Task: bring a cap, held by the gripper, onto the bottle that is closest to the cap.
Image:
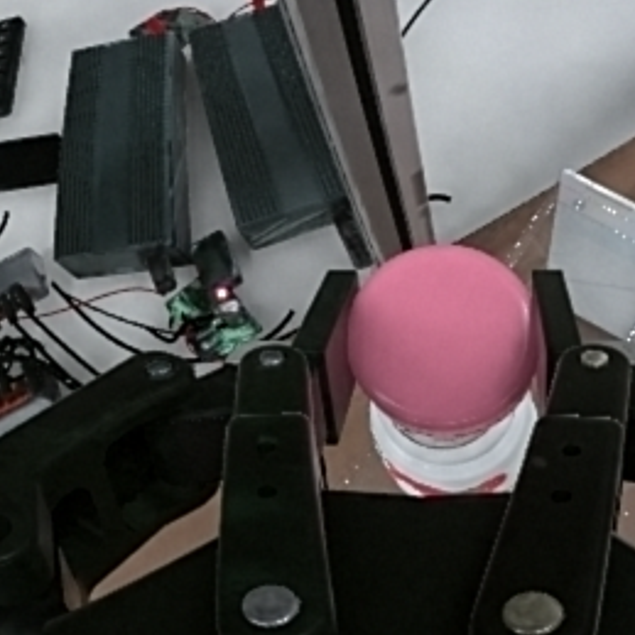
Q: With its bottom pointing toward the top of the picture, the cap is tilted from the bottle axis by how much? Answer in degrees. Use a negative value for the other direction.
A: 2

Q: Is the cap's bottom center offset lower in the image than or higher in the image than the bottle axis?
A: Lower

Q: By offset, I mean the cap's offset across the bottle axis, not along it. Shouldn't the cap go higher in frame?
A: Yes
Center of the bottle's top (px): (439, 381)
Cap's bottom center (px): (446, 349)
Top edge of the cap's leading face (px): (449, 264)
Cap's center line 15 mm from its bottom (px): (442, 334)
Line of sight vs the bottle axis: 13°
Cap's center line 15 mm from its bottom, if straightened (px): (441, 331)
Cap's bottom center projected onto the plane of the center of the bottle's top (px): (457, 387)
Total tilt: 2°
